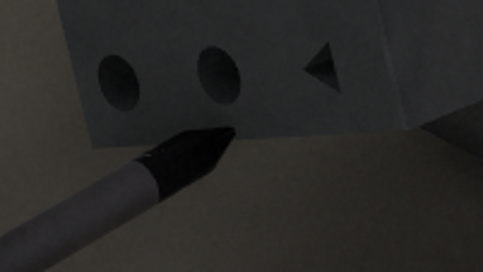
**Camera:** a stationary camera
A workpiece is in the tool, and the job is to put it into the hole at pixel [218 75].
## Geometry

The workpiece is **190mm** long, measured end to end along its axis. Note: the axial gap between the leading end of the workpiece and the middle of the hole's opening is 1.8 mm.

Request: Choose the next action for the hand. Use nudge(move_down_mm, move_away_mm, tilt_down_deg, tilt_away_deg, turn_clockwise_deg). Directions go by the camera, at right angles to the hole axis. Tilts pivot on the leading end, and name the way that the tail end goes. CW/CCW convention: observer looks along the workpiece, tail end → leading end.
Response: nudge(-5.4, 1.0, -7, -8, 0)
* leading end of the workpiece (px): [232, 130]
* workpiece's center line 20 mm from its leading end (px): [75, 221]
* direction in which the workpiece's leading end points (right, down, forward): [0.75, -0.39, 0.53]
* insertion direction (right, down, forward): [0.73, -0.24, 0.64]
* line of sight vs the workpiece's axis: 58°
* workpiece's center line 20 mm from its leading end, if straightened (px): [81, 190]
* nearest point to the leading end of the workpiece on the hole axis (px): [205, 80]
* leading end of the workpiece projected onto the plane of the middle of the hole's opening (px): [245, 125]
